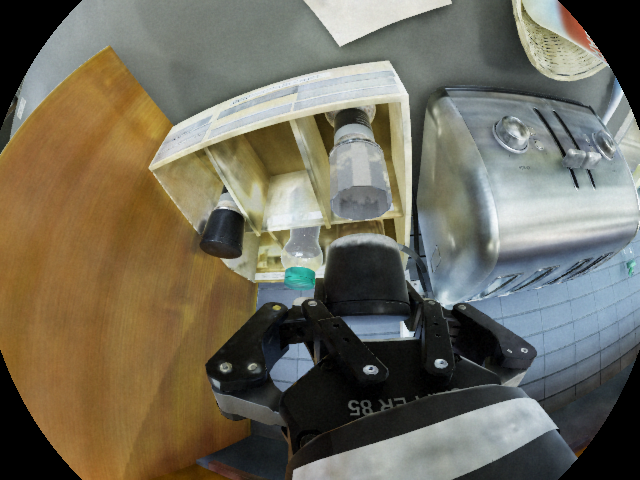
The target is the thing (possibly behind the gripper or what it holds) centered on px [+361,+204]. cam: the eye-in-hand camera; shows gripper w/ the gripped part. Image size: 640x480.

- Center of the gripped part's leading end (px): (363, 248)
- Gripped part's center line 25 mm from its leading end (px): (363, 282)
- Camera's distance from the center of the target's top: 18.4 cm
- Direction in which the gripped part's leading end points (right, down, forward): [0.05, -0.90, 0.43]
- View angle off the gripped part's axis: 66.3°

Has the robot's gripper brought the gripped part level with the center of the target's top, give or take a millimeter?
No
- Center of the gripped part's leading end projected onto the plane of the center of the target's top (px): (360, 206)

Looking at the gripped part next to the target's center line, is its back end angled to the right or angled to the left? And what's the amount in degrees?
1.3° left
